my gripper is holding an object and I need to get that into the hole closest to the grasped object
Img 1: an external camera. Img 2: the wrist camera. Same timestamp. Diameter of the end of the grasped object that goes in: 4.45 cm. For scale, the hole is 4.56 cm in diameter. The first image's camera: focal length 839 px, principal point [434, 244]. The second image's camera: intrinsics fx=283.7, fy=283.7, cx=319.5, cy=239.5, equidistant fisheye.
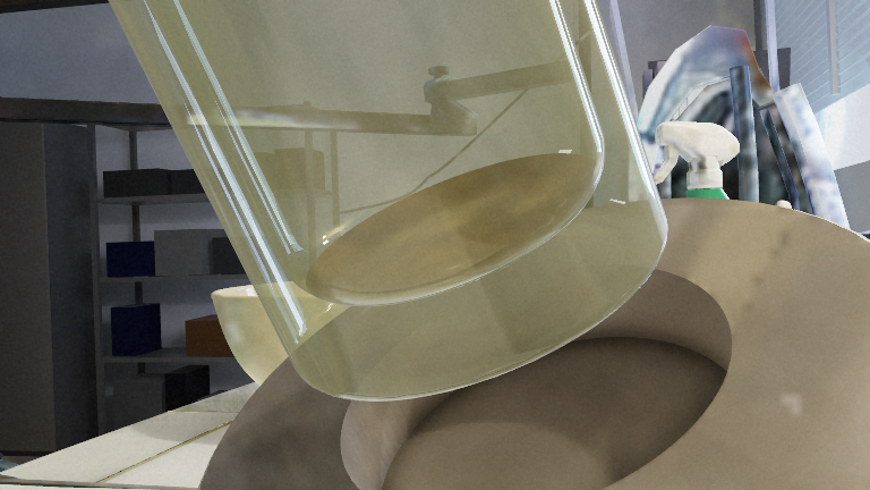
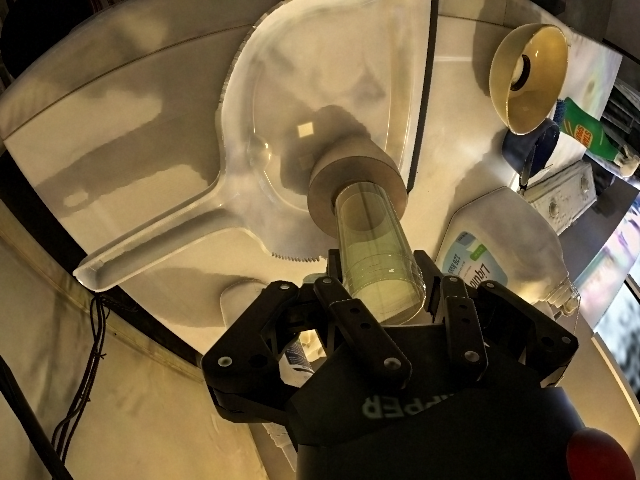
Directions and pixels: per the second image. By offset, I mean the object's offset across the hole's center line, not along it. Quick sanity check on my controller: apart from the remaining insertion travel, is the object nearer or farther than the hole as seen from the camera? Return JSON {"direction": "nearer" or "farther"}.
{"direction": "nearer"}
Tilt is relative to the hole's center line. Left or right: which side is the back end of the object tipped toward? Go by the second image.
Right
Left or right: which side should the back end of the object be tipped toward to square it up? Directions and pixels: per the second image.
Left
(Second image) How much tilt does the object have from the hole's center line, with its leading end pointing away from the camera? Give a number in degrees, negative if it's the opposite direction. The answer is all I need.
1
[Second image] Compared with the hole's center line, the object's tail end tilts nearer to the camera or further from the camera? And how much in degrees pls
Nearer, 1 degree
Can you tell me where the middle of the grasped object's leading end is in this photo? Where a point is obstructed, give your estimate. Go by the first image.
[479, 292]
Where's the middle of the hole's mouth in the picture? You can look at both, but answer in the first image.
[524, 370]
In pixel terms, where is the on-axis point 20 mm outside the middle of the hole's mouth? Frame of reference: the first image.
[464, 218]
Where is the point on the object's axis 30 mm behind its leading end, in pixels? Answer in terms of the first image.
[376, 43]
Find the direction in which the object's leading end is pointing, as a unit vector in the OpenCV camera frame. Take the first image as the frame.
[0.37, 0.88, 0.31]
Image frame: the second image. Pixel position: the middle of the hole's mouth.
[357, 203]
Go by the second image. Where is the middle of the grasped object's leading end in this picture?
[362, 206]
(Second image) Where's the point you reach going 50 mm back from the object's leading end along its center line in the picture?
[372, 245]
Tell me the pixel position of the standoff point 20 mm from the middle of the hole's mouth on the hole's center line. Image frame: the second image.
[358, 216]
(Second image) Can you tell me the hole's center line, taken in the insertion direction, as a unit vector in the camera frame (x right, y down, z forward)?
[0.06, -0.62, 0.78]
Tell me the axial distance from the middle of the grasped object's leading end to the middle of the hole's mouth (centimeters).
0.9 cm
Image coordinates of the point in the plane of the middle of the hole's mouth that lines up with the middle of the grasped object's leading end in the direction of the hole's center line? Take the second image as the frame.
[361, 200]
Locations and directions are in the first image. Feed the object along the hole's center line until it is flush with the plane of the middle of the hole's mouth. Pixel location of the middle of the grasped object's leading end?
[505, 358]
